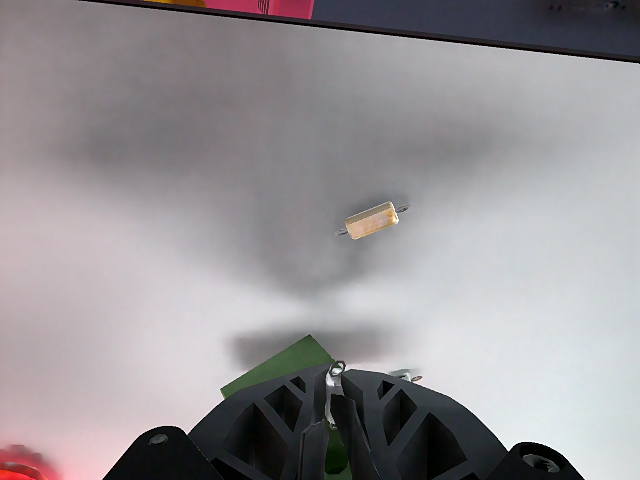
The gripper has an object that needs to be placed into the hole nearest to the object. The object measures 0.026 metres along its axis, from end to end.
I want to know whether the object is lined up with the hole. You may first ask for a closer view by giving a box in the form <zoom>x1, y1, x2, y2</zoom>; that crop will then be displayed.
<zoom>270, 330, 420, 480</zoom>
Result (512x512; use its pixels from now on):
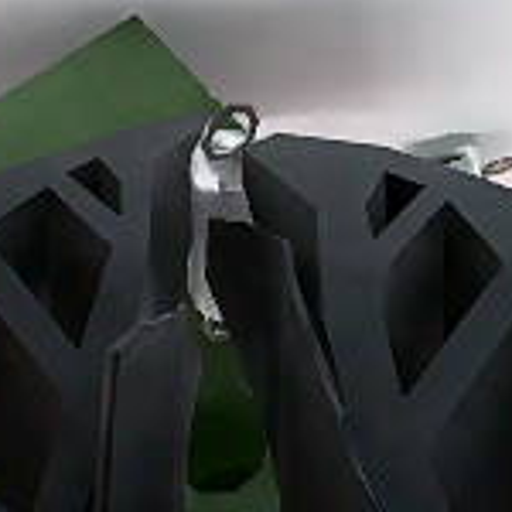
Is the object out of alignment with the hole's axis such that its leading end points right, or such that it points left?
left
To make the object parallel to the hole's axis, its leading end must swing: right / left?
right
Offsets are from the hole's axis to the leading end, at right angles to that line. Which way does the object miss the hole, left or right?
right
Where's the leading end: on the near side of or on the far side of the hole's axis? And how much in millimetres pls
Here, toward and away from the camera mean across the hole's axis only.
far side, 7.1 mm
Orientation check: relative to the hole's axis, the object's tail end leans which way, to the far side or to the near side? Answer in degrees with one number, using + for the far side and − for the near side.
11
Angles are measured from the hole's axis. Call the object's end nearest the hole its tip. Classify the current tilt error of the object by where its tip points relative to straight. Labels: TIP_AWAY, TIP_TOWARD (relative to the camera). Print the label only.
TIP_TOWARD
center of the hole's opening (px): (215, 435)
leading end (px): (230, 338)
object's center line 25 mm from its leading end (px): (229, 117)
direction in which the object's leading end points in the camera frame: [0.02, 0.93, 0.36]
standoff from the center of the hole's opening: 2.3 mm
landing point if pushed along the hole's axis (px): (232, 351)
